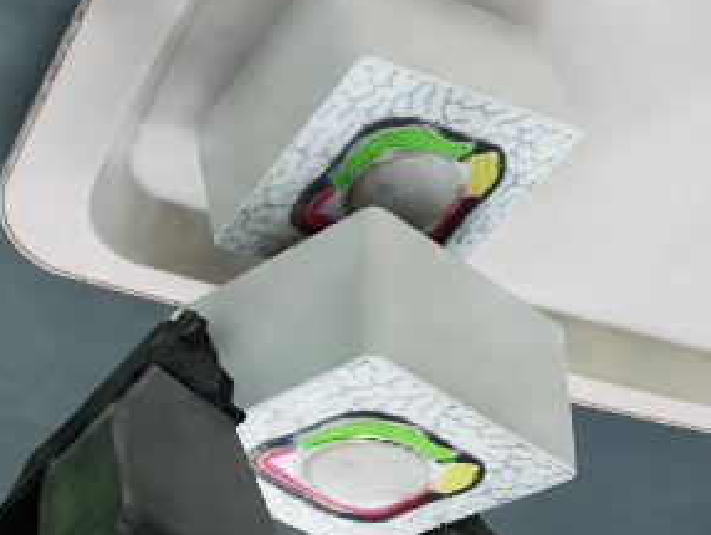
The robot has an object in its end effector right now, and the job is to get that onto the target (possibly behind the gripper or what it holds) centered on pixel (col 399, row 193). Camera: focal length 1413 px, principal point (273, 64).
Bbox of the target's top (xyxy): [209, 55, 591, 306]
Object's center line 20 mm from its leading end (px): (363, 459)
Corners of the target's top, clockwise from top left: (364, 55), (591, 135), (428, 306), (209, 250)
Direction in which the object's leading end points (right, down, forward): [0.06, -0.74, 0.67]
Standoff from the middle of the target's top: 11.0 mm
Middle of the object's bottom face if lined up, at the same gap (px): (420, 257)

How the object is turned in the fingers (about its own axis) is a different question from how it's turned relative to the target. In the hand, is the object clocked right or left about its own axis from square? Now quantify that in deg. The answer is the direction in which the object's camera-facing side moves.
Right, 5 deg

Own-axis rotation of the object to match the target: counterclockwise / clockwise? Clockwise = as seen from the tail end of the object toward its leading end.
Counterclockwise

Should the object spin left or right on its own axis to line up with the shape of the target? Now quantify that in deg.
Left, 12 deg

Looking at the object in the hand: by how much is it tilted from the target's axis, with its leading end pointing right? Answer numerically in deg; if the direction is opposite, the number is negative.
14

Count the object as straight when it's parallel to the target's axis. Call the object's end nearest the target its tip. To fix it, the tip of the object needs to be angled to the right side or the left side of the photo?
It needs to be angled to the left side.

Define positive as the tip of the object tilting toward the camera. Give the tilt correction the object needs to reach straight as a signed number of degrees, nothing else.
-2

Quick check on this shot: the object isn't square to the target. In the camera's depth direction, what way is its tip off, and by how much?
Toward the camera, 2°

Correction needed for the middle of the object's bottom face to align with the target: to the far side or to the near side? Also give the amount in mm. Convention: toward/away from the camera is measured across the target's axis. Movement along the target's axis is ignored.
Near side, 9.1 mm

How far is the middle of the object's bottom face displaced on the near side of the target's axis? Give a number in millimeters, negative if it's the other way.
-9.1
